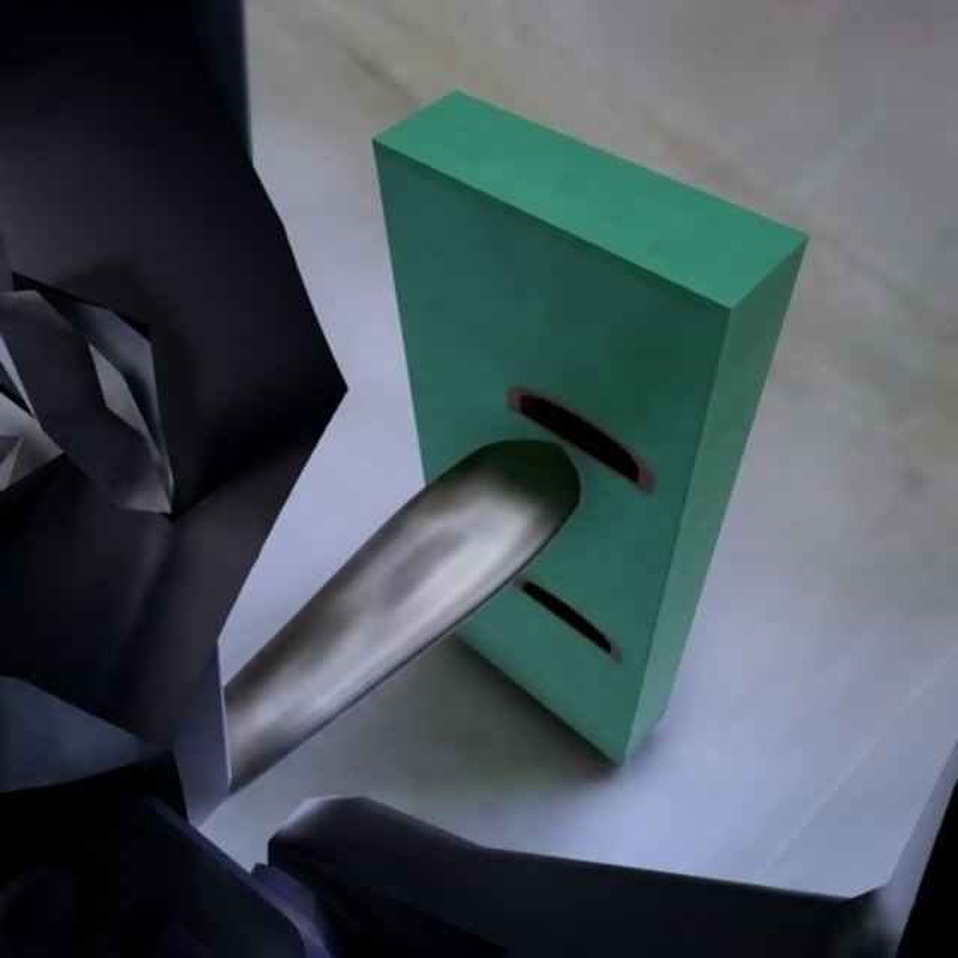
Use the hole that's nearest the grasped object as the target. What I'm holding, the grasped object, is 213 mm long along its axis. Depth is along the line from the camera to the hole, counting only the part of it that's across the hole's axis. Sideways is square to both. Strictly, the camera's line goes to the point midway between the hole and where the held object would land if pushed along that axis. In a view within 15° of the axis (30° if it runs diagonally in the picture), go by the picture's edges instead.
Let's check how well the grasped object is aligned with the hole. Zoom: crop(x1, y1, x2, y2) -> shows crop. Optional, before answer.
crop(200, 200, 780, 780)
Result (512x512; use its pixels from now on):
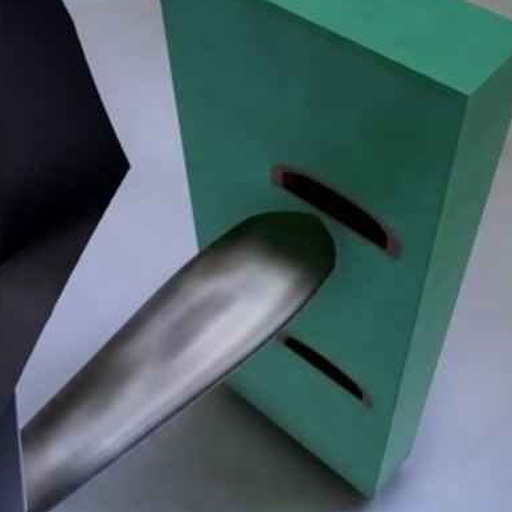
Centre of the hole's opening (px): (332, 204)
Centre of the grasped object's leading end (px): (314, 217)
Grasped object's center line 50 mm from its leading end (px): (124, 397)
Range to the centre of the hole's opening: 14.2 cm
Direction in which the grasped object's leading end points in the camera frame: [0.61, -0.55, 0.57]
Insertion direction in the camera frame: [0.67, -0.60, 0.44]
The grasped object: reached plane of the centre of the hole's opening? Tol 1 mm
No
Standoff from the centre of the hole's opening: 5 mm
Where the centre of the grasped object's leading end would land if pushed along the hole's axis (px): (331, 202)
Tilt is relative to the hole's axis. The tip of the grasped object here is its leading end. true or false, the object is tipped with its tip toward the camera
false
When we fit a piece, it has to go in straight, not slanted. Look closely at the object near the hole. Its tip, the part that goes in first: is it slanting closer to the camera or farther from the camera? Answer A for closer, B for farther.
B
